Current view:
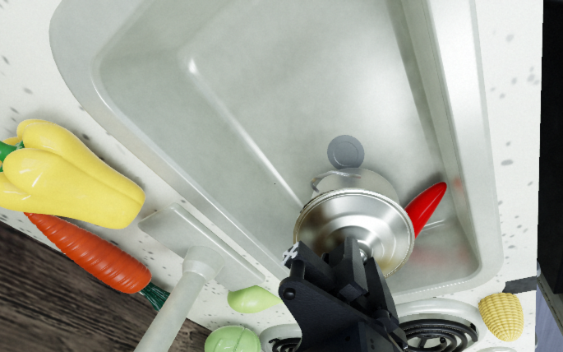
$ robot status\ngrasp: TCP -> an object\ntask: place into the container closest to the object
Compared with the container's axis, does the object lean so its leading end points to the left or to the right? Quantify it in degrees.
left, 3 degrees

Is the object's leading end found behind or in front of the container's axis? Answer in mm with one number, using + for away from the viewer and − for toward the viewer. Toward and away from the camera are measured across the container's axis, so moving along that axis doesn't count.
+28

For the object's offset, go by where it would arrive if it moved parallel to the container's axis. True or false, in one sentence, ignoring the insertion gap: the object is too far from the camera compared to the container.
True, it is too far from the camera.

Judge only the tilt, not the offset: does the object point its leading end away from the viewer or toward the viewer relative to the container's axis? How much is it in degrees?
away, 7 degrees

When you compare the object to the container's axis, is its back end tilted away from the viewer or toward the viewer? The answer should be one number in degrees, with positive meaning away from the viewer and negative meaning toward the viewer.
-7

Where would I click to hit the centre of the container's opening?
(336, 205)

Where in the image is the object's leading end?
(353, 243)

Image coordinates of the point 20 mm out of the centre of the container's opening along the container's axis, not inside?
(332, 224)

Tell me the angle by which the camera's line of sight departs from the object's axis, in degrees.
38 degrees

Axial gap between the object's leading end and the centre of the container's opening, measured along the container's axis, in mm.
6 mm

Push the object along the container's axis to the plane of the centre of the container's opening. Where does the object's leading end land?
(354, 237)
